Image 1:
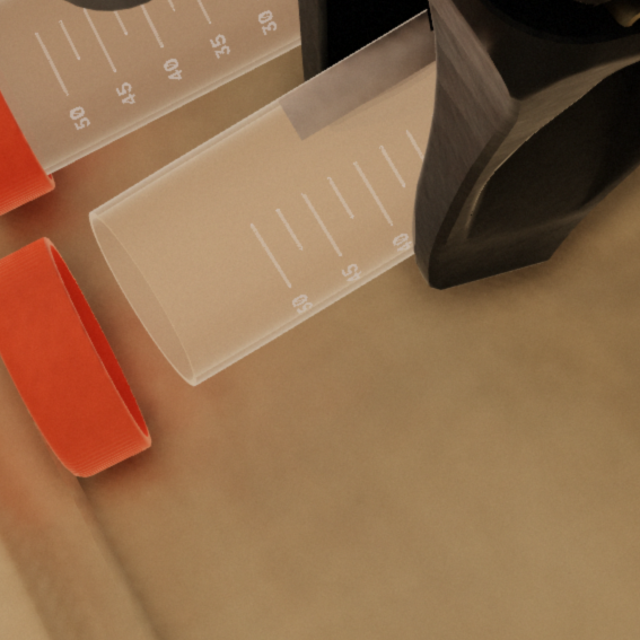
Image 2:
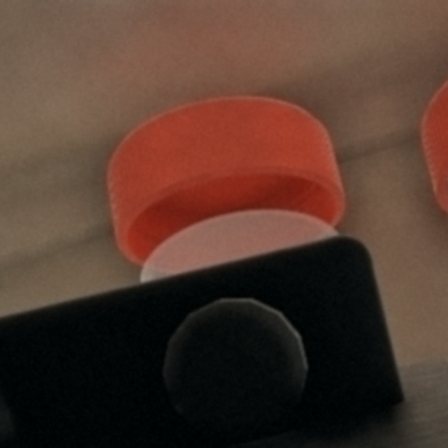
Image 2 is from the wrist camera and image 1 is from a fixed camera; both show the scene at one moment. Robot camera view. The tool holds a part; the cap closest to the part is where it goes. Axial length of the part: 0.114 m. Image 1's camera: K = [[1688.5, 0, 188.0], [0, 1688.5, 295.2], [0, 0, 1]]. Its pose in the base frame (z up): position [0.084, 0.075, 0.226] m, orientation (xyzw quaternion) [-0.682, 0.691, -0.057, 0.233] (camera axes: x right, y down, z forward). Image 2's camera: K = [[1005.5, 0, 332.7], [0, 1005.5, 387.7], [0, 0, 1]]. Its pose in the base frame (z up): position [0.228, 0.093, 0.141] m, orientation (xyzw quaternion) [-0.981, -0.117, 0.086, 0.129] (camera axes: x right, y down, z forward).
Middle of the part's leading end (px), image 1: x=143, y=298
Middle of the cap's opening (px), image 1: x=99, y=340
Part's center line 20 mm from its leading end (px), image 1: x=259, y=228
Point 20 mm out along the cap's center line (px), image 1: x=219, y=279
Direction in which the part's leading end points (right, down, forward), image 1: [-0.85, 0.51, 0.11]
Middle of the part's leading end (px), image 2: x=244, y=269
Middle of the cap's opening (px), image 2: x=233, y=227
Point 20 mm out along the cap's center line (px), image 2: x=257, y=349
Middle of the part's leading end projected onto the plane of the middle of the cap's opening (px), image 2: x=233, y=215
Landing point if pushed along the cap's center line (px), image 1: x=90, y=325
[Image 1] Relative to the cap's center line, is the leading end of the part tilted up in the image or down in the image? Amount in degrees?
4° down
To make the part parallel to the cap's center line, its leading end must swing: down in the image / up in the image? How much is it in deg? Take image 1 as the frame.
4° up
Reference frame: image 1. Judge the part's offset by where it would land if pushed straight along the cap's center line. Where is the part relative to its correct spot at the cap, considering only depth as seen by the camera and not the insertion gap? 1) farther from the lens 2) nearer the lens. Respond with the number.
2
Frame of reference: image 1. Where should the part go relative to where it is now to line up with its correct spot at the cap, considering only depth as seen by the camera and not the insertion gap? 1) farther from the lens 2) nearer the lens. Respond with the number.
1
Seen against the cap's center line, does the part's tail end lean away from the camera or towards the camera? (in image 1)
Towards
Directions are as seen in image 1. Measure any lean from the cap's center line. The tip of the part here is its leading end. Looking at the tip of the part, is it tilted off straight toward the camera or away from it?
Away
